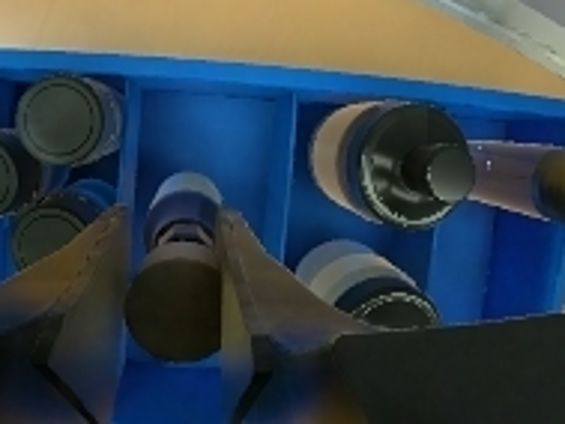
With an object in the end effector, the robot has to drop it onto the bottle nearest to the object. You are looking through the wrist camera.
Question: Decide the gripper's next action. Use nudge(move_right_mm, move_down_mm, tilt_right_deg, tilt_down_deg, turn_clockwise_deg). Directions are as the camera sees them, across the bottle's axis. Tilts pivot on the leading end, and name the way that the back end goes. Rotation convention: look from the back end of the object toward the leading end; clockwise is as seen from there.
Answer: nudge(-0.1, 3.3, 1, 0, 0)
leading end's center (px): (183, 289)
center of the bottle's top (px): (184, 261)
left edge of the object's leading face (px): (132, 288)
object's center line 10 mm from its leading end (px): (181, 301)
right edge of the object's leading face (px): (233, 289)
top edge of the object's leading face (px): (183, 240)
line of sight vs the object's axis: 18°

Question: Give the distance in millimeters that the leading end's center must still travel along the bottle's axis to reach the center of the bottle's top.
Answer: Unclear when looking along the axis: probably 36 to 55 mm. A look from the side would settle it.
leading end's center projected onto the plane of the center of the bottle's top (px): (185, 252)
